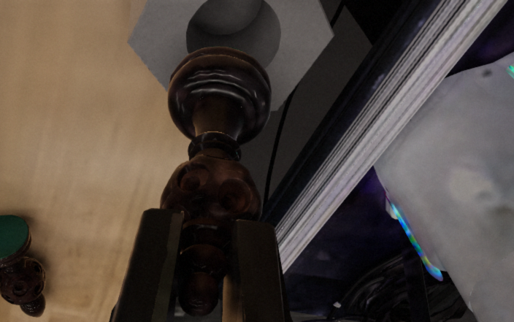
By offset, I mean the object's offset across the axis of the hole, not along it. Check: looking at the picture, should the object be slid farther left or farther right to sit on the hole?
Farther right

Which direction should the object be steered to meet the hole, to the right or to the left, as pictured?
It should be steered to the right.

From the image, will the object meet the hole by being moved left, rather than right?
No

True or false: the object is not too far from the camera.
True

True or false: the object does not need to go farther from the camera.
False

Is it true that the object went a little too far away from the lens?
No

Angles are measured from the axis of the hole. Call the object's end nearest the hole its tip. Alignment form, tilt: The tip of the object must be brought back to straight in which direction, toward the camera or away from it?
The tip must be brought back 2° toward the camera.

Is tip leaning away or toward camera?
away

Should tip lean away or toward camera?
toward

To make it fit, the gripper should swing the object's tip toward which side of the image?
Left
